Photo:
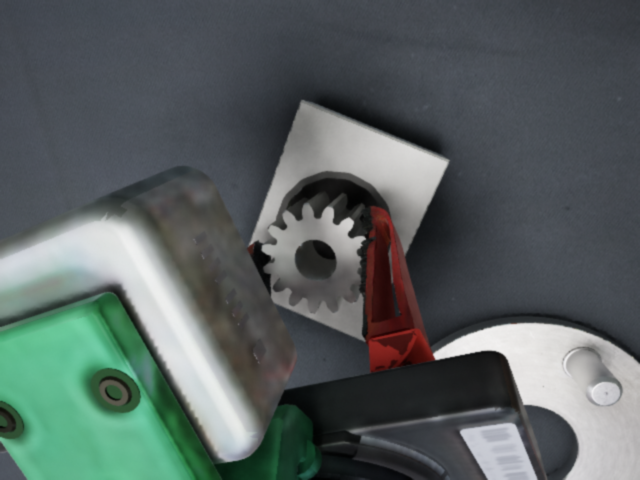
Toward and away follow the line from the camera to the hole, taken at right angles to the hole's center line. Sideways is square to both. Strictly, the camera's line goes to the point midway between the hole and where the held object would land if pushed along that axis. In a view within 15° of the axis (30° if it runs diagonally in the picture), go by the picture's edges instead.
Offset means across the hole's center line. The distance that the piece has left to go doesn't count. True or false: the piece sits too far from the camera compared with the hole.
True
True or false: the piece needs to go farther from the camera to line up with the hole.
False
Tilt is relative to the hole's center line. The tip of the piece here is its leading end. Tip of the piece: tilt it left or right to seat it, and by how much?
Left by 5°
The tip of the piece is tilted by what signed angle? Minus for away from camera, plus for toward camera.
+4°
